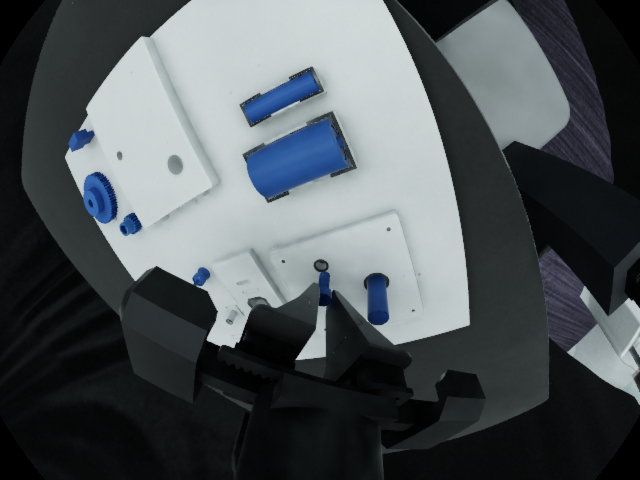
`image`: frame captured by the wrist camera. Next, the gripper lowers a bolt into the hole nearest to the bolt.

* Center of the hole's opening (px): (321, 265)
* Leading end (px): (324, 275)
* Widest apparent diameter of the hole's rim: 11 px
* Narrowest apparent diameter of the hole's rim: 8 px
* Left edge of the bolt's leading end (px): (319, 274)
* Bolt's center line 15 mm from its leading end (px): (323, 287)
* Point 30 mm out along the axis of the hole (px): (315, 289)
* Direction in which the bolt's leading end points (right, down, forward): [0.08, -0.49, 0.87]
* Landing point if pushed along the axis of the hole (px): (326, 267)
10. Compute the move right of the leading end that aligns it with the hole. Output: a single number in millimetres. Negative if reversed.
-4.5
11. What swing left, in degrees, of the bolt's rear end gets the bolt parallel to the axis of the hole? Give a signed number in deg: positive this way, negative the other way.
+4
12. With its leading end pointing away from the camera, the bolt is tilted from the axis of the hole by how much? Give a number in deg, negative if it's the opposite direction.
+2
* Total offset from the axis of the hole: 4.5 mm
